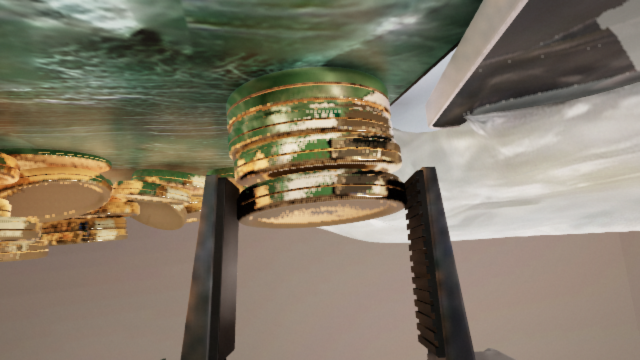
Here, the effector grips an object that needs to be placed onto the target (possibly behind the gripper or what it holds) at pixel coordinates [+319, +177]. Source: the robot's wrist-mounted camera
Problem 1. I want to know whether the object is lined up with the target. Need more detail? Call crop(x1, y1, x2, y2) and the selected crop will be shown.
crop(140, 10, 450, 320)
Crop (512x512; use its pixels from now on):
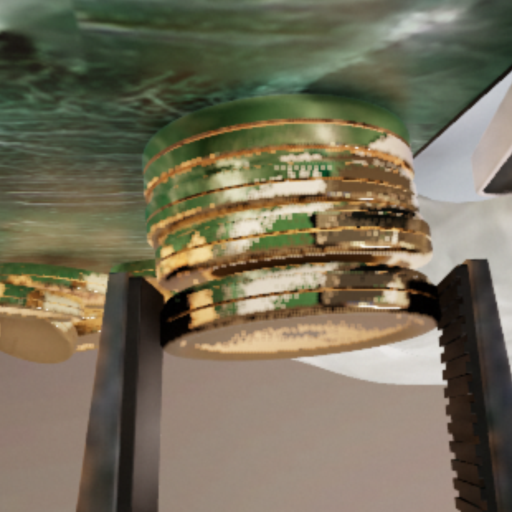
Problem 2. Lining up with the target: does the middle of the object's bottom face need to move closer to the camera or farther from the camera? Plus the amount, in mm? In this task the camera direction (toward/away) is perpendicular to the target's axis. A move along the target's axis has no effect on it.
Unclear from this view: somewhere between 11 mm closer and 5 mm farther. A closer look or another angle would help.
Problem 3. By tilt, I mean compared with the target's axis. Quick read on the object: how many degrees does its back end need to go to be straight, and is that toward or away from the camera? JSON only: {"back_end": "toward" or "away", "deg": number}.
{"back_end": "away", "deg": 8}
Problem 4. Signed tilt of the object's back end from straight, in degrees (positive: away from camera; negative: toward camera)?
-8°
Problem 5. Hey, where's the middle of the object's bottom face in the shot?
(298, 301)
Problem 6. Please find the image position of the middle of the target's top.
(296, 277)
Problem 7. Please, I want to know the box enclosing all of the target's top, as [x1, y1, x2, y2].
[158, 250, 432, 294]
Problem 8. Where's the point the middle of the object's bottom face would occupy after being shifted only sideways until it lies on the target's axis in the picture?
(298, 301)
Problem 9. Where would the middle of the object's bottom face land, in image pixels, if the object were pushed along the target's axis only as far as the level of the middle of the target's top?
(295, 277)
